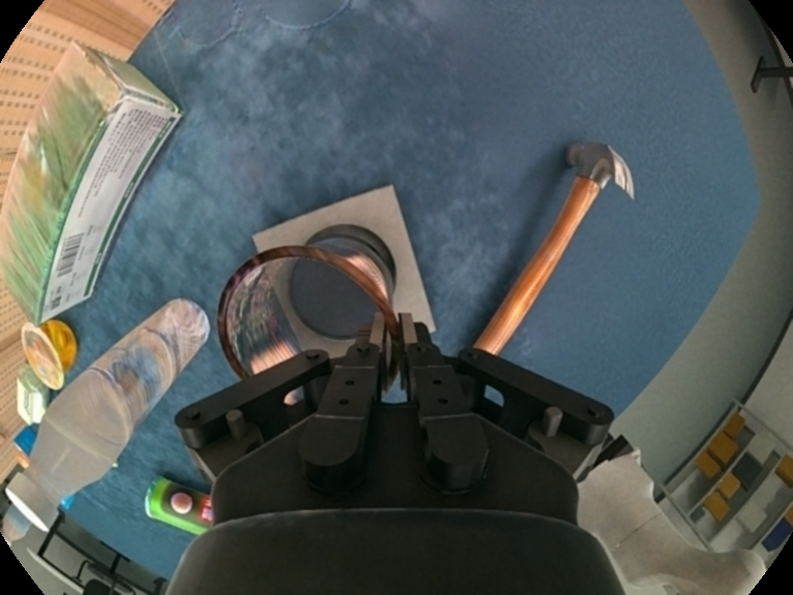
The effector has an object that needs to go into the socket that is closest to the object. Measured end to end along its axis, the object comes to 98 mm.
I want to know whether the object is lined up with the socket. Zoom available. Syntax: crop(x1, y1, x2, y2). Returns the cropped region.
crop(230, 160, 480, 410)
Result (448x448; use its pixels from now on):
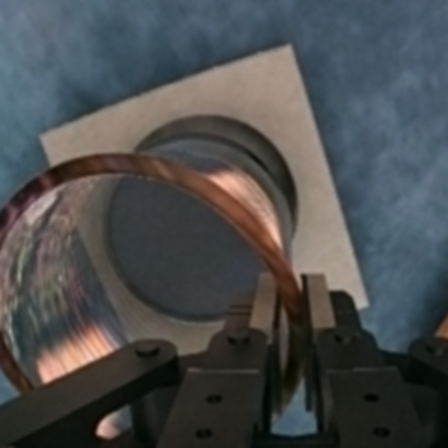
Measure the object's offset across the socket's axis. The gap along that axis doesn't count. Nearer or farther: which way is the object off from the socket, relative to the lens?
Farther
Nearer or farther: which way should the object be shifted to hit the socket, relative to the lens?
Nearer
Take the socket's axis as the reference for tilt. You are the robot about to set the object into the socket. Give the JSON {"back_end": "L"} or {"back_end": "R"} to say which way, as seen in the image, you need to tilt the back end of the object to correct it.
{"back_end": "R"}
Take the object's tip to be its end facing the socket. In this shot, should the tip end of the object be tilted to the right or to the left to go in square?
It should be tilted to the left.
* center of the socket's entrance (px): [206, 209]
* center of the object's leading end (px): [195, 230]
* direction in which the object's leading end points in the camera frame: [0.02, -0.29, 0.96]
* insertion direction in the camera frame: [-0.11, -0.33, 0.94]
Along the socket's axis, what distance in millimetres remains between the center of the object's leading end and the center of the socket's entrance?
Unclear at this size: about 0 to 21 mm. A closer look would help.
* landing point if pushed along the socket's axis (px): [197, 220]
